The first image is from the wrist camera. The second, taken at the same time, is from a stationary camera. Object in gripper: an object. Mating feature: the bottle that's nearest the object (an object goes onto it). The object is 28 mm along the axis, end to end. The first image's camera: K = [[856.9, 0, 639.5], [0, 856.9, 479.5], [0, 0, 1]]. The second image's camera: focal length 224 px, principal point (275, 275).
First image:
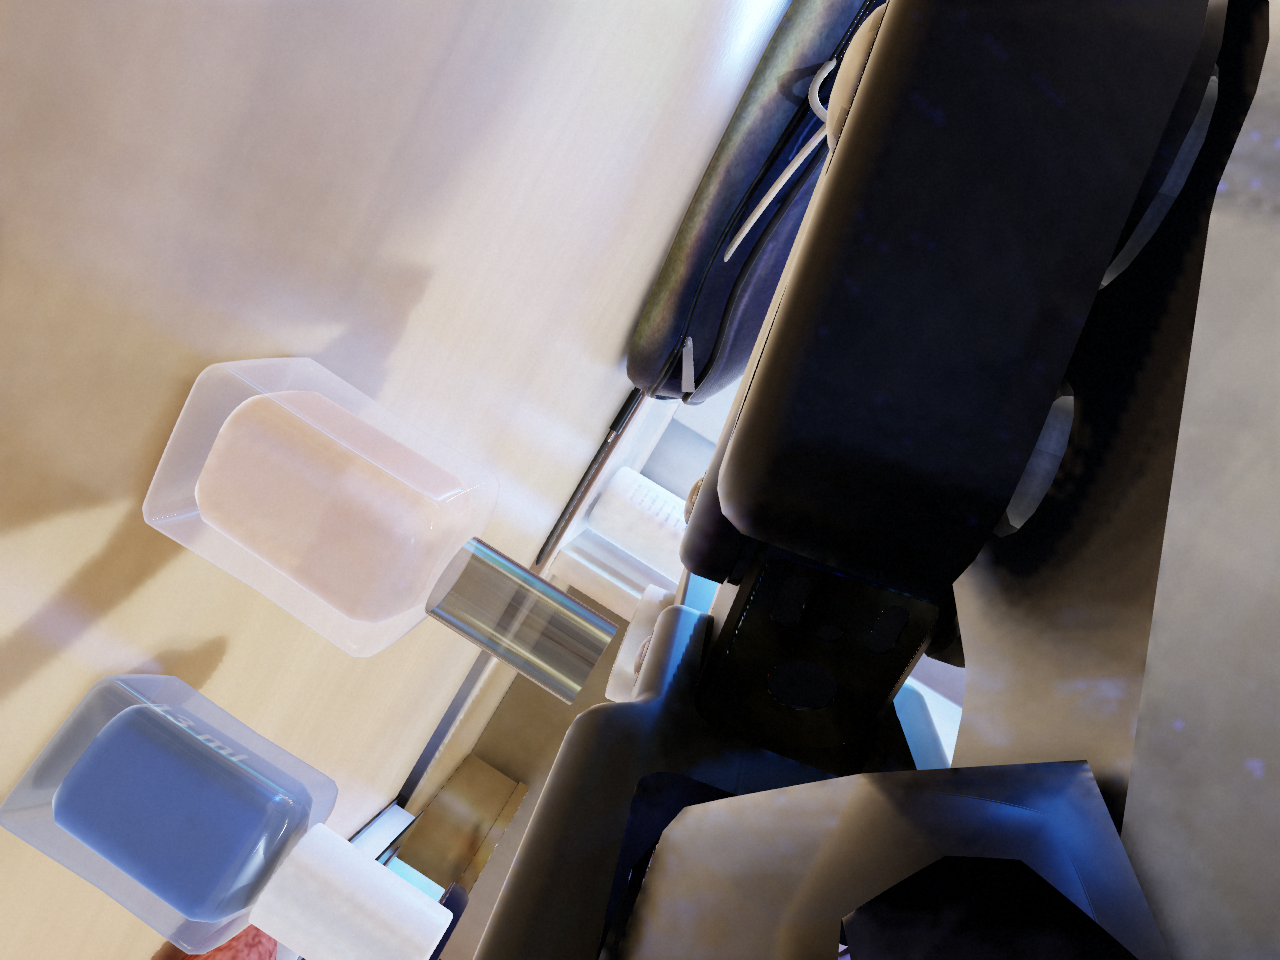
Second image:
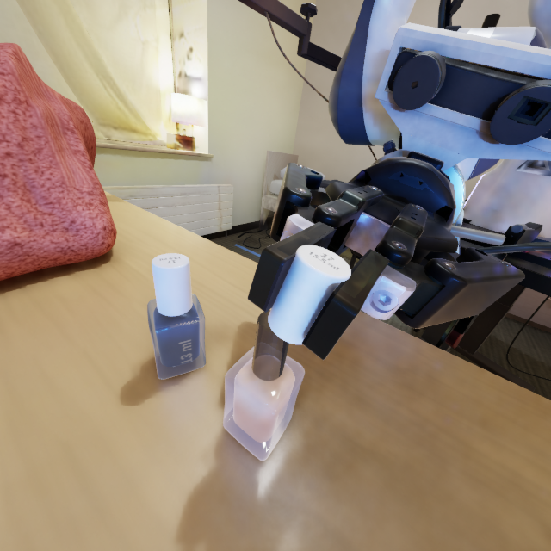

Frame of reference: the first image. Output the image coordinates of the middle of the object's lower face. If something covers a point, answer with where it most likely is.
(627, 640)
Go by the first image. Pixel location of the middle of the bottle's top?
(595, 665)
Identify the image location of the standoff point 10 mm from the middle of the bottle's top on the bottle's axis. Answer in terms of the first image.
(654, 702)
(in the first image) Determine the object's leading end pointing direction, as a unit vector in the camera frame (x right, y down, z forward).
[-0.93, -0.35, 0.13]
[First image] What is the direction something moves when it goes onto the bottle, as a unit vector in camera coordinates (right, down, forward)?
[-0.85, -0.52, 0.06]
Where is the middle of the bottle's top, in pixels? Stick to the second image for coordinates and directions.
(275, 320)
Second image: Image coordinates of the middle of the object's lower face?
(291, 324)
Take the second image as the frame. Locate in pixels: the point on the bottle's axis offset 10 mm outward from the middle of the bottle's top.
(279, 298)
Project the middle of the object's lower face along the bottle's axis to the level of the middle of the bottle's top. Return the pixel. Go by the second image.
(290, 328)
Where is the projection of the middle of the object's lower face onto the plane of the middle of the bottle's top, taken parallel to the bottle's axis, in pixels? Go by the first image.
(615, 632)
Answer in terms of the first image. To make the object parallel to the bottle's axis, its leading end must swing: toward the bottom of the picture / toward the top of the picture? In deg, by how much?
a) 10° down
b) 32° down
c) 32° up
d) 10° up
d
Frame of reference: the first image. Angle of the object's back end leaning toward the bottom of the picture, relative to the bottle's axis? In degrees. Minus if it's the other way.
-10
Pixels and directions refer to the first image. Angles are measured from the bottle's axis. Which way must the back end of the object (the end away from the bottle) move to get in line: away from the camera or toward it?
Away from the camera
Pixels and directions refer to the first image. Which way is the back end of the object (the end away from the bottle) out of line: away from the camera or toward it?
Toward it
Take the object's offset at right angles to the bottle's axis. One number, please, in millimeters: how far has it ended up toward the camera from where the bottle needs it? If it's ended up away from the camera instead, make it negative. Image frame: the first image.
+2.7 mm
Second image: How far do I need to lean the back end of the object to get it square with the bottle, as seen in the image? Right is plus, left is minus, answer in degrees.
-11°
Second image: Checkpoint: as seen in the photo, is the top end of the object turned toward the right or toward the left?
right
